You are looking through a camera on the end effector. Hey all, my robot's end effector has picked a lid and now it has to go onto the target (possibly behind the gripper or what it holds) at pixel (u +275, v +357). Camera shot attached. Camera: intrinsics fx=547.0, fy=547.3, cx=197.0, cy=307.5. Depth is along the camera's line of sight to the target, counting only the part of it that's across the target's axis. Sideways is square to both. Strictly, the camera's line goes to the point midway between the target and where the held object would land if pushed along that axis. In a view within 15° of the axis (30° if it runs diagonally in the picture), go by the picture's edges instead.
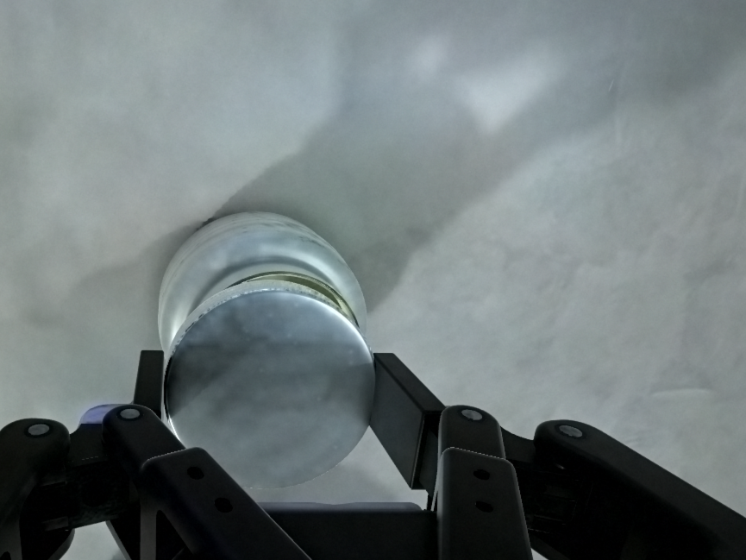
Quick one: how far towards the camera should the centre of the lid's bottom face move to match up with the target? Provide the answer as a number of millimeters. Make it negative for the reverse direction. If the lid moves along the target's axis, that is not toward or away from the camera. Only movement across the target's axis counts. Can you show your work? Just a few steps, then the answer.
Leading end at [265, 378], target at [275, 357]
Gap along the axis ≈ 11.6 mm
Pushed straight on, it lands at [260, 363]
Its miss has a component of 0.5 px farther from the camera
Scale that way ≈ 2.72 px/mm
Offset = 0.5 / 2.72 = 0.2 mm
So: +0.2

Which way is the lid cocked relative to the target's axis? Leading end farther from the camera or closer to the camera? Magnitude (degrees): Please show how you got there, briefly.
Leading end at [265, 378]
10 mm back along its center line: [270, 391]
If it were straight, that would be at [270, 393]
The difference has a component of 2.1 px closer to the camera
At about 3.0 px/mm, that's 2.1 / 3.0 = 0.7 mm
Its rear end leans asin(0.7 / 10) = 4° that way, so its leading end points farther from the camera
So: Farther, 4°

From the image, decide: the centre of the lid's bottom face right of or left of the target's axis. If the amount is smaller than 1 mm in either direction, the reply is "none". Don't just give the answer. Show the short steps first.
Leading end at [265, 378], target at [275, 357]
Gap along the axis ≈ 11.6 mm
Pushed straight on, it lands at [260, 363]
Its miss has a component of 16.9 px left
Scale that way ≈ 2.99 px/mm
Offset = 16.9 / 2.99 = 5.7 mm
So: Left
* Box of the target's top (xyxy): [187, 271, 361, 434]
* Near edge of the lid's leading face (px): [227, 287]
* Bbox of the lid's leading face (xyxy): [164, 279, 365, 469]
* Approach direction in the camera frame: [-0.04, -0.31, 0.95]
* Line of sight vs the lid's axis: 23°
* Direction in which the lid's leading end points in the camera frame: [-0.02, -0.25, 0.97]
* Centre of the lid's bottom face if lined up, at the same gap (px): [282, 371]
